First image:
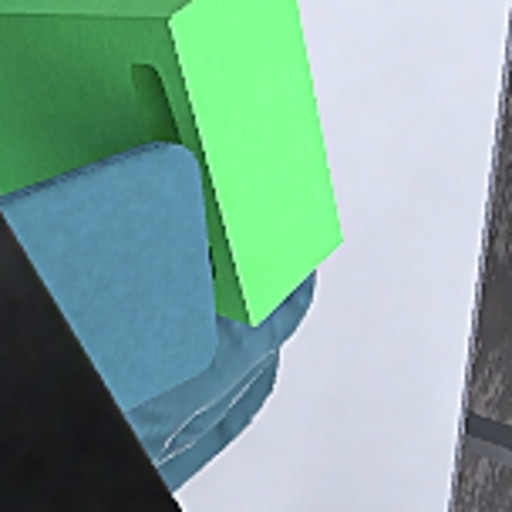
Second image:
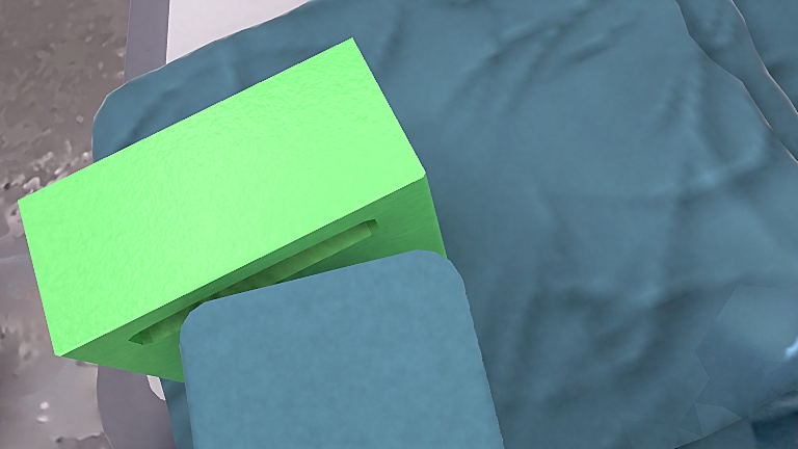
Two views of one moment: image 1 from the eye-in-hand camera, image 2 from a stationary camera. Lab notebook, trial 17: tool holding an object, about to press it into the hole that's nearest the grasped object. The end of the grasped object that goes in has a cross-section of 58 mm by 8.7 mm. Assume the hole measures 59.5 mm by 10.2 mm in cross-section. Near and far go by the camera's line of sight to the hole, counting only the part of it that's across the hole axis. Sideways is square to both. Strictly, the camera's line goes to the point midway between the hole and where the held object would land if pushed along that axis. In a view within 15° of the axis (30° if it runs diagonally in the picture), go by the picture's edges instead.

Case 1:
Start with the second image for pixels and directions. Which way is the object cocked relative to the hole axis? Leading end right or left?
right
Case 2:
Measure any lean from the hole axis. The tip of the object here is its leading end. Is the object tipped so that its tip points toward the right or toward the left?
Its tip points toward the right.
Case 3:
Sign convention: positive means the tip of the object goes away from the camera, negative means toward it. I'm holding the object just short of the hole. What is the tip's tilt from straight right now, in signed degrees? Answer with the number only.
-10
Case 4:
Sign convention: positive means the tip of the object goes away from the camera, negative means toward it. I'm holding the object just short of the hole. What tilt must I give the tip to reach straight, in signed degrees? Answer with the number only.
10
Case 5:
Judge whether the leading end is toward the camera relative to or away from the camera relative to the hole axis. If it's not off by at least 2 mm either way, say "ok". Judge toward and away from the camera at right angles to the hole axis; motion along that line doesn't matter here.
toward
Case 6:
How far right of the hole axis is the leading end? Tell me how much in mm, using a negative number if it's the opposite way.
11.2
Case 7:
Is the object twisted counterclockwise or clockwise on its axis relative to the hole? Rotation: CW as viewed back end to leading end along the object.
counterclockwise
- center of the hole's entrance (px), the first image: (176, 177)
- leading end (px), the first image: (199, 253)
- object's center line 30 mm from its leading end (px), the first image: (94, 299)
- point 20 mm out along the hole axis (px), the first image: (120, 224)
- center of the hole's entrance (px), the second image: (256, 282)
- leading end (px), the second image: (313, 278)
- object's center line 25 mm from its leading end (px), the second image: (337, 404)
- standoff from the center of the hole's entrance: 8.9 mm
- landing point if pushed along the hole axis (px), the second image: (297, 241)
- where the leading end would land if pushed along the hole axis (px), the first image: (223, 232)
